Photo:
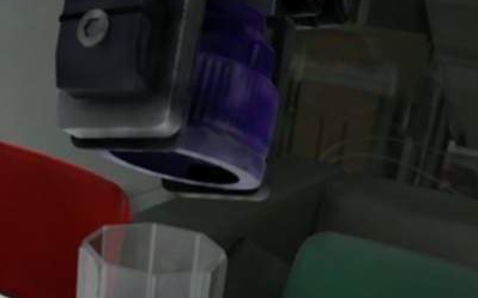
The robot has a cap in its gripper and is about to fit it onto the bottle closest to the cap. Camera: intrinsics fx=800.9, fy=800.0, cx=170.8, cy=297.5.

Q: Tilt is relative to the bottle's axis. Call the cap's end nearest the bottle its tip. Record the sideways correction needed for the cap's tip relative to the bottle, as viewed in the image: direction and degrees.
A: Right, 7.9°

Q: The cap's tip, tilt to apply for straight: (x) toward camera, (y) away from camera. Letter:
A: y

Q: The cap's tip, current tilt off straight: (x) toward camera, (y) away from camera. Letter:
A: x

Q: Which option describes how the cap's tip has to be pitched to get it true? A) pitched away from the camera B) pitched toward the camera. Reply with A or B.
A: A

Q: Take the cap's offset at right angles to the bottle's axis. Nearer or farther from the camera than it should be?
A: farther

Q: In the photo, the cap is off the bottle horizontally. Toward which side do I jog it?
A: The left side
